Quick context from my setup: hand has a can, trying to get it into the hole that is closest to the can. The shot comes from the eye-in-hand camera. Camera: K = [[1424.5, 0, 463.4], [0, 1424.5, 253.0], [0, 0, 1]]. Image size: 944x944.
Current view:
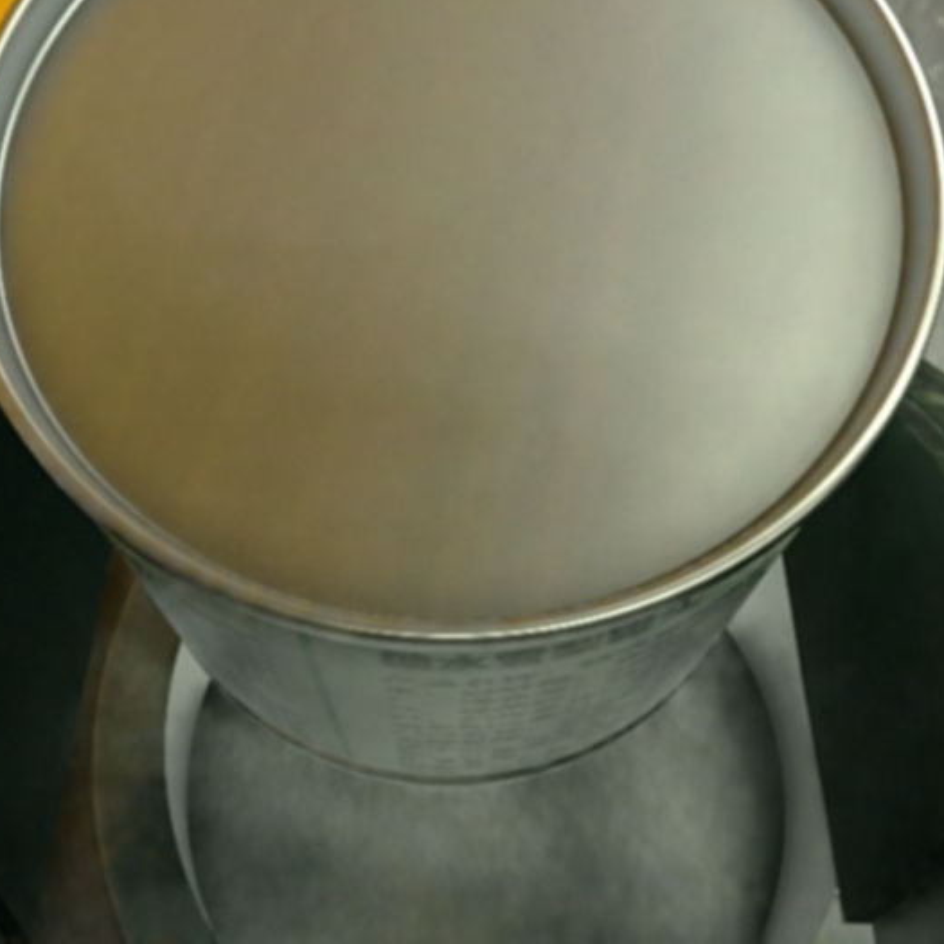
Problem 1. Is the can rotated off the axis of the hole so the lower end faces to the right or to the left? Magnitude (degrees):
right, 3.0°
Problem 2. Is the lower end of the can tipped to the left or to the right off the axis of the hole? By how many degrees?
right, 3.0°
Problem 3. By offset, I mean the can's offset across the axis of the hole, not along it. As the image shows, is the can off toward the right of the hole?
No
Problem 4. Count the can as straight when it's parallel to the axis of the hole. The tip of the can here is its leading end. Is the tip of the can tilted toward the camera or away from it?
away
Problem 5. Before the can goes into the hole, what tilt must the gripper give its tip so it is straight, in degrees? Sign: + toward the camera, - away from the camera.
+5.2°
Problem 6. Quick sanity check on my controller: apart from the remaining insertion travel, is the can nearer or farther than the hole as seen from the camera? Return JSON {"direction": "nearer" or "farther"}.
{"direction": "farther"}
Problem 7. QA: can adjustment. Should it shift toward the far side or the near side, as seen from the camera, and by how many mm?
Near side, 22.1 mm
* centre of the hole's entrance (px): (514, 718)
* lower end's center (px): (450, 463)
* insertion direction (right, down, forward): [-0.08, 0.53, 0.85]
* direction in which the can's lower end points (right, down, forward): [-0.01, 0.47, 0.88]
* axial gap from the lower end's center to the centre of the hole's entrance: 6.9 mm
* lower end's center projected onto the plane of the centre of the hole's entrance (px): (446, 488)
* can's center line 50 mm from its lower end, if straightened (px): (499, 207)
